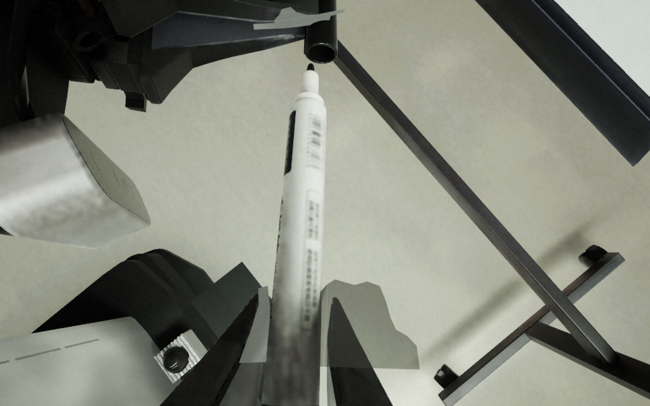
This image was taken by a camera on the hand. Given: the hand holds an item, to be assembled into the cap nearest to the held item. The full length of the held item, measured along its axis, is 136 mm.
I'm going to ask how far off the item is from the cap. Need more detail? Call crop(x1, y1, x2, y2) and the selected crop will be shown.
crop(220, 30, 350, 160)
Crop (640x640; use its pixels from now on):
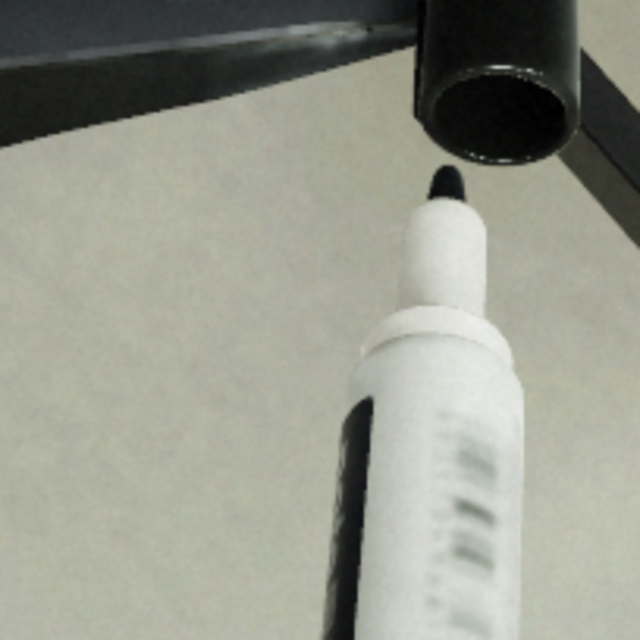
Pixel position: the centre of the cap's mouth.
(499, 120)
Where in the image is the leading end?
(448, 168)
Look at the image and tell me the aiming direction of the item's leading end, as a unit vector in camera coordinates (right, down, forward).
[0.02, -0.90, 0.44]
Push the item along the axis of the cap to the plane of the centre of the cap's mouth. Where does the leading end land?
(449, 145)
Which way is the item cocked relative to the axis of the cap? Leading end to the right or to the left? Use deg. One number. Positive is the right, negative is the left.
1
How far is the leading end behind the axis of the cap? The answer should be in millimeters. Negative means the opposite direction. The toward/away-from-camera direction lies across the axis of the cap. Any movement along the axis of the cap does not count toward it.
4
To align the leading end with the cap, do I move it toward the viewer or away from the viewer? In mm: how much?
toward, 4 mm
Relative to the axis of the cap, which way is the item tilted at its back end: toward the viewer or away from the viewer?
toward
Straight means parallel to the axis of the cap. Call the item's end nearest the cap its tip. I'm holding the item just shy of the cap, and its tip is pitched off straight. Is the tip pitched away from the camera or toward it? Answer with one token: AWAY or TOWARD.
AWAY
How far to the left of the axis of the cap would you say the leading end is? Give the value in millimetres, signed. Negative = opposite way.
4
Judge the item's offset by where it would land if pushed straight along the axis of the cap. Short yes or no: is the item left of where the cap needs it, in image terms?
Yes
